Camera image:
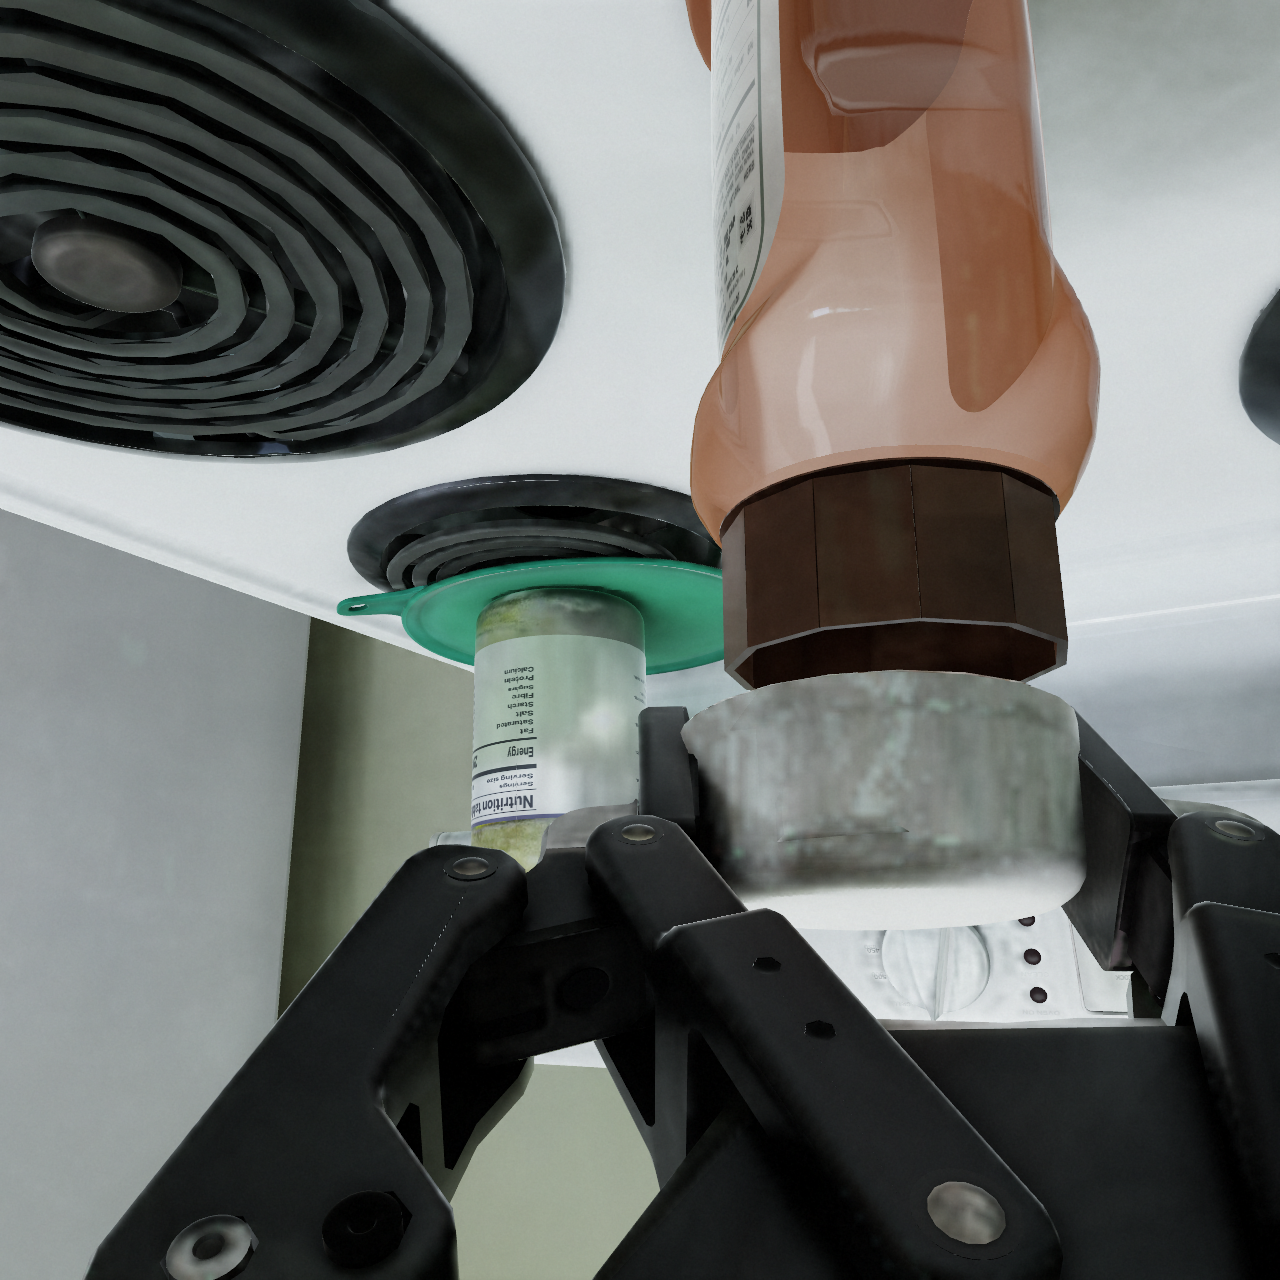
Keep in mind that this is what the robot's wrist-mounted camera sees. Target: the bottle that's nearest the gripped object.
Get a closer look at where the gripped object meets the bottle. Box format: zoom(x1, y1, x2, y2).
zoom(540, 360, 1280, 1100)
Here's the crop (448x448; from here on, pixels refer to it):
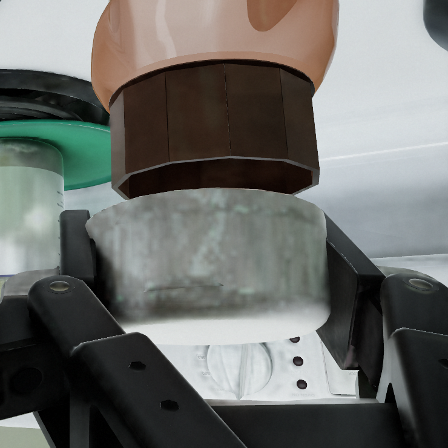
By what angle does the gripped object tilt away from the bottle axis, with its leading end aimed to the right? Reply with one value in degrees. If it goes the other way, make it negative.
-1
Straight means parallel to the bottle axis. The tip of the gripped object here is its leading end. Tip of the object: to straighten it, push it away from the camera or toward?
Toward
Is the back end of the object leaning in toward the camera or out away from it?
toward
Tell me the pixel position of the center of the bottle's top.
(214, 186)
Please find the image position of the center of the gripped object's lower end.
(200, 227)
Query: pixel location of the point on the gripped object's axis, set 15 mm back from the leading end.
(205, 291)
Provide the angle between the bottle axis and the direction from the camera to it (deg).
76 degrees
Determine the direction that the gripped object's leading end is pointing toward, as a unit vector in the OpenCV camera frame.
[0.01, -0.93, 0.37]
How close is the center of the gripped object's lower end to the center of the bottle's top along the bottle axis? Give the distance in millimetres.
10 mm
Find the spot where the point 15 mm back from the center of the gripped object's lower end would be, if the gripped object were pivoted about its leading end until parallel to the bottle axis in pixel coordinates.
(203, 292)
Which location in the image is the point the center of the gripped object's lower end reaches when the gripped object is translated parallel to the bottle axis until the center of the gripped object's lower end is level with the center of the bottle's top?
(198, 187)
